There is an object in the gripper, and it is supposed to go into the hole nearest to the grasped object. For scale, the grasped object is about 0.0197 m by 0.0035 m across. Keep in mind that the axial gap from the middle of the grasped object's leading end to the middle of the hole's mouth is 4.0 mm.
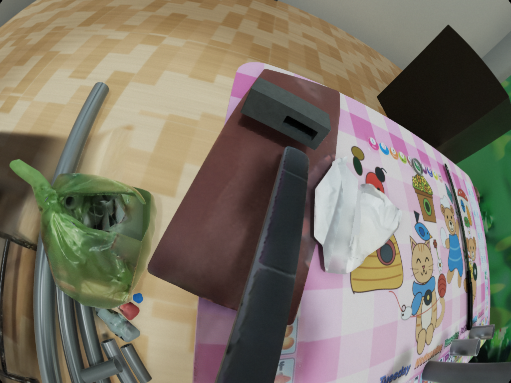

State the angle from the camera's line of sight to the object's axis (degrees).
30

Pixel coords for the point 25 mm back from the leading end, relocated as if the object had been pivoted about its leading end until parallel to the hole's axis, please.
[294, 172]

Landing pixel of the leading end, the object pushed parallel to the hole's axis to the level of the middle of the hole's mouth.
[297, 147]

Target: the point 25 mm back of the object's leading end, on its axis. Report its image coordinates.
[294, 170]

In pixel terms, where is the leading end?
[297, 150]

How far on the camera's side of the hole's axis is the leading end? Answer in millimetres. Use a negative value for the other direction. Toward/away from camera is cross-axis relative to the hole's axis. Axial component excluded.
-16.6

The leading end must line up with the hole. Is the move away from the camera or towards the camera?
Towards

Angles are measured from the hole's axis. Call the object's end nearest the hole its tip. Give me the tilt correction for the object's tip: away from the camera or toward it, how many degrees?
Toward the camera, 4°

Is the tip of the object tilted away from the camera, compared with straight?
Yes

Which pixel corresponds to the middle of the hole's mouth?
[299, 128]

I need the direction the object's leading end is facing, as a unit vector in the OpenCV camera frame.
[0.24, -0.65, 0.72]

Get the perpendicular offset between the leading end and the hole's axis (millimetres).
16.6
